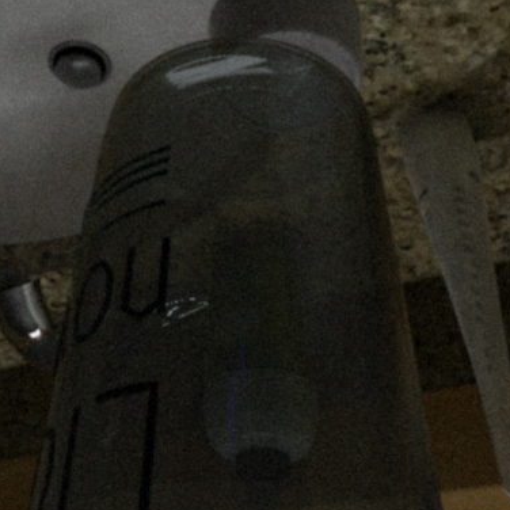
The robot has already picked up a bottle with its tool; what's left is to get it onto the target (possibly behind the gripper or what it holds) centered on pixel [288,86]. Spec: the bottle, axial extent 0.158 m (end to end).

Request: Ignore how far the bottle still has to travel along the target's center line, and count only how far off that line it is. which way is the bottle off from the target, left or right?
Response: left
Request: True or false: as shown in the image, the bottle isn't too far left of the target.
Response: False
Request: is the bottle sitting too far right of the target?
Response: no
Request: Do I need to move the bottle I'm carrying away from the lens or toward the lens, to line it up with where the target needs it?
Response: I need to move it toward the lens.
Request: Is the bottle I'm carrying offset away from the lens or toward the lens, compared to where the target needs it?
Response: It's offset away from the lens.
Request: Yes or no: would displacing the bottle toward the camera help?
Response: Yes
